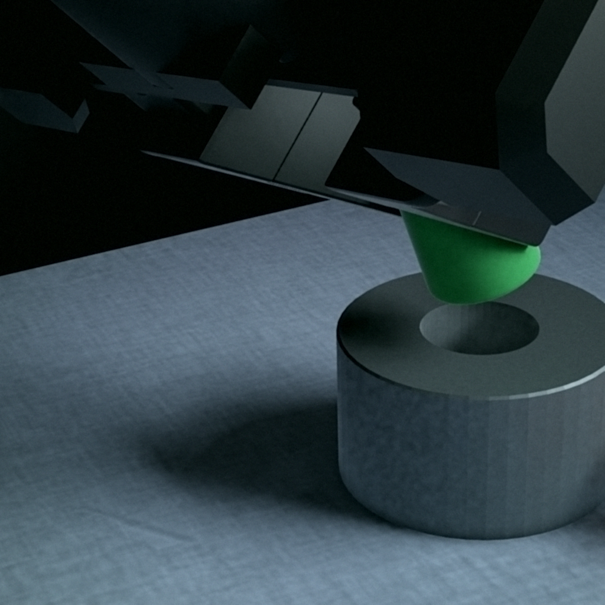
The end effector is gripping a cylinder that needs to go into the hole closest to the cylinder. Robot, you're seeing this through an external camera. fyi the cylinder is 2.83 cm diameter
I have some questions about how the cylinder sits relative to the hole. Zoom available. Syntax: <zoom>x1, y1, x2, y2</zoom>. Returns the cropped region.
<zoom>345, 120, 605, 380</zoom>
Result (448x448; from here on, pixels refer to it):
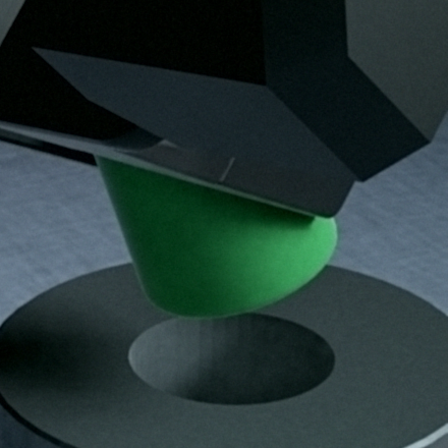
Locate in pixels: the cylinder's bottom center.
(240, 264)
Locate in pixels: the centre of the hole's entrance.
(231, 356)
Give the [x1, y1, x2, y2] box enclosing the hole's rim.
[129, 311, 335, 404]
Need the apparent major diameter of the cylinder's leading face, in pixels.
203 px
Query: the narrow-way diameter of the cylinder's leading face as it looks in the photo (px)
99 px
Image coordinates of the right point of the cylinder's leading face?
(339, 240)
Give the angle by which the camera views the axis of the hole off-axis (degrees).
63°
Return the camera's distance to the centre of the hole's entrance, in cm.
41.0 cm
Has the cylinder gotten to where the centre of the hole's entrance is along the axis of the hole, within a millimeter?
no
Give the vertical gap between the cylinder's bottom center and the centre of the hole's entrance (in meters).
0.0159 m
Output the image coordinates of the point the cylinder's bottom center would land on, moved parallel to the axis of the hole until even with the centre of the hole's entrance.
(238, 364)
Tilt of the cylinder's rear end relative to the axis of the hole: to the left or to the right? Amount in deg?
left, 17°
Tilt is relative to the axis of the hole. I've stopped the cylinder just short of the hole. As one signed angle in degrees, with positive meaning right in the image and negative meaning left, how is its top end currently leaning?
-17°
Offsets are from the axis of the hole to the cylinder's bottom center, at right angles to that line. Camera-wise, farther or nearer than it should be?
Nearer
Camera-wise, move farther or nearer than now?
Farther
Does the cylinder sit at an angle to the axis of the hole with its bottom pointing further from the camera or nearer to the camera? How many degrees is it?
further, 6°
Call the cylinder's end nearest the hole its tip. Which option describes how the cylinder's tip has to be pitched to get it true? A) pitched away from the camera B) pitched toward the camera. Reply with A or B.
B
